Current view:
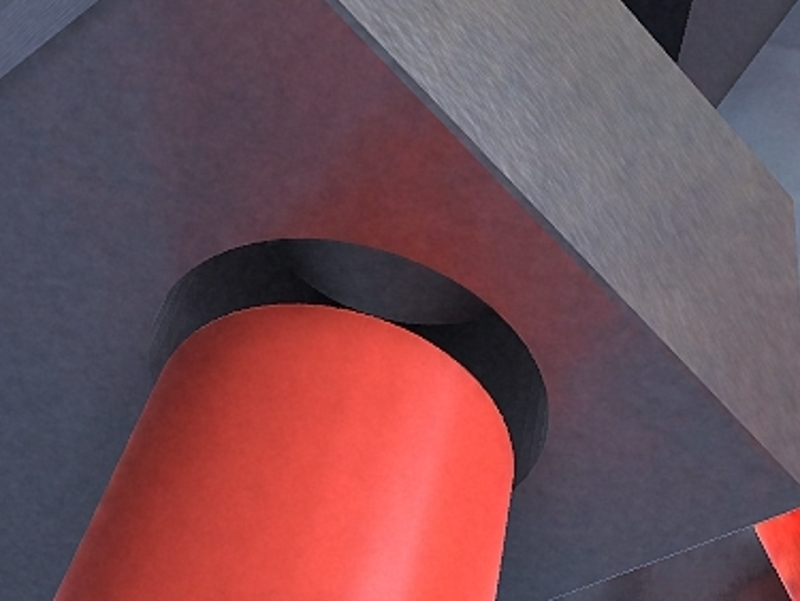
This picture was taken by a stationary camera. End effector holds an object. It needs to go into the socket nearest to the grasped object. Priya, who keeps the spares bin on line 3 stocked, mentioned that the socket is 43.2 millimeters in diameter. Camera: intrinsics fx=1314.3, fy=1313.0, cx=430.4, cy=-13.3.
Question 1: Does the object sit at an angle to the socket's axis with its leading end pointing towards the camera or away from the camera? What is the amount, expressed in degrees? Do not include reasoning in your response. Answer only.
1 deg away
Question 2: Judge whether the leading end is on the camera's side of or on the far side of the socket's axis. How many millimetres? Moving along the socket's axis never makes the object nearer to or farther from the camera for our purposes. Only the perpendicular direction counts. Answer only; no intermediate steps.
2.8 mm to the far side
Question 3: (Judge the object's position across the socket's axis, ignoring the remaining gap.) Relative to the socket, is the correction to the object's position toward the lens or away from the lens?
Toward the lens
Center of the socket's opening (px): (344, 394)
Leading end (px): (333, 436)
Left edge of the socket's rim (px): (150, 330)
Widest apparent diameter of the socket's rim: 409 px
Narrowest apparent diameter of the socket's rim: 277 px
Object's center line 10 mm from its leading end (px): (308, 515)
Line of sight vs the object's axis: 50 deg
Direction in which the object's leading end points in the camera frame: [0.18, -0.48, 0.86]
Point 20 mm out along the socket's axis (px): (293, 558)
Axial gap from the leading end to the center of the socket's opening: 3.3 mm
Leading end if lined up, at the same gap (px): (337, 418)
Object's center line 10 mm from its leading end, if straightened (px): (308, 516)
